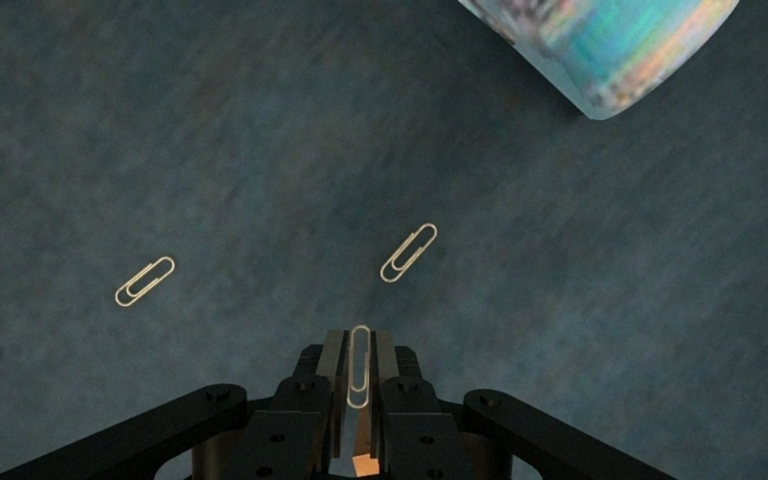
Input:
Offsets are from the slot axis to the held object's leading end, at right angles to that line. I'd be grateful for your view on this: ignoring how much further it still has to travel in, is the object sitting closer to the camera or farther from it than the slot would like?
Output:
closer

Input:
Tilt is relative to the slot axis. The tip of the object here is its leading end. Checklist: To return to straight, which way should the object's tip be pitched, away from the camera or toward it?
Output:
The tip should be pitched 3° toward the camera.

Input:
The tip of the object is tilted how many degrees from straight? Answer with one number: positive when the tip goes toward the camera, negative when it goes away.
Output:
-3°

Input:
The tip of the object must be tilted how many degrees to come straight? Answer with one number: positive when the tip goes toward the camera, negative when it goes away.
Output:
+3°

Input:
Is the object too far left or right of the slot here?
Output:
left

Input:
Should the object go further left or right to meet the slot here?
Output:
right

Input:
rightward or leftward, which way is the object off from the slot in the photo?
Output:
leftward

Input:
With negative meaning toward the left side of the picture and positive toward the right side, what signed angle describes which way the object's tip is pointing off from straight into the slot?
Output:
-16°

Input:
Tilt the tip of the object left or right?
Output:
Right
